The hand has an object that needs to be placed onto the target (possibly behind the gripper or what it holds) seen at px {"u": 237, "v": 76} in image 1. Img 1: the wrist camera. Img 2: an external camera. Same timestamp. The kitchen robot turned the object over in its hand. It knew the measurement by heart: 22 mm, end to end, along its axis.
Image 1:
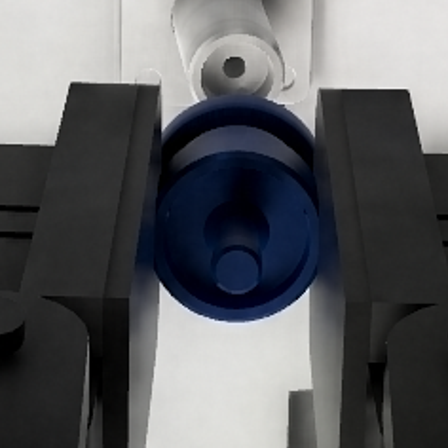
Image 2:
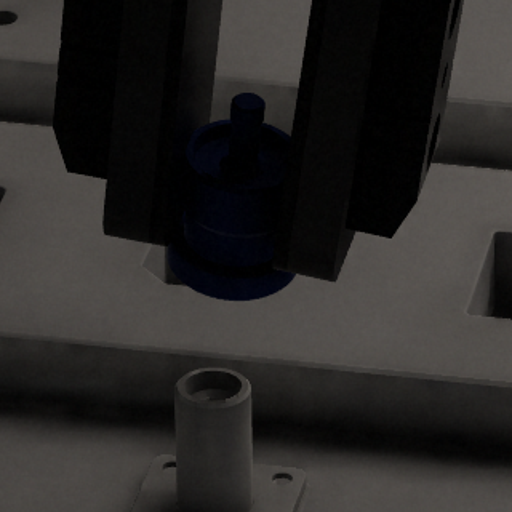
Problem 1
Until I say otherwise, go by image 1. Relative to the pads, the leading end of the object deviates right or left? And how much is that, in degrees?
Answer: 0°
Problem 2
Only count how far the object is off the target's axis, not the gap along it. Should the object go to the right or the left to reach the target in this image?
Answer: The right
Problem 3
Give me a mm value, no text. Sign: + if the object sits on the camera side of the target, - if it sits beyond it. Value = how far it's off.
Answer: -2.6
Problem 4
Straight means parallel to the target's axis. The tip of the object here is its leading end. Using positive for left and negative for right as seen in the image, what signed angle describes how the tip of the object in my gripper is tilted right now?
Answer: -4°
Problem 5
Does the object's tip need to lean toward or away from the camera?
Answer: It needs to lean toward the camera.
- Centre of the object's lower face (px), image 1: (236, 179)
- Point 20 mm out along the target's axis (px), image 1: (268, 173)
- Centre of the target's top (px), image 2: (212, 385)
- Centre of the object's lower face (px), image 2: (232, 262)
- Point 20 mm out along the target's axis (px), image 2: (210, 224)
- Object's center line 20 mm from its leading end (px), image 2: (247, 113)
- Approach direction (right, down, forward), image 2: [-0.02, 0.85, 0.53]
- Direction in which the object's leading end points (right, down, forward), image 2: [-0.12, 0.76, 0.64]
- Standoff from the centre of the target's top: 13.8 mm
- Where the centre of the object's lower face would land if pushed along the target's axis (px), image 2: (234, 372)
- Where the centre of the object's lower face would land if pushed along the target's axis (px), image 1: (217, 112)
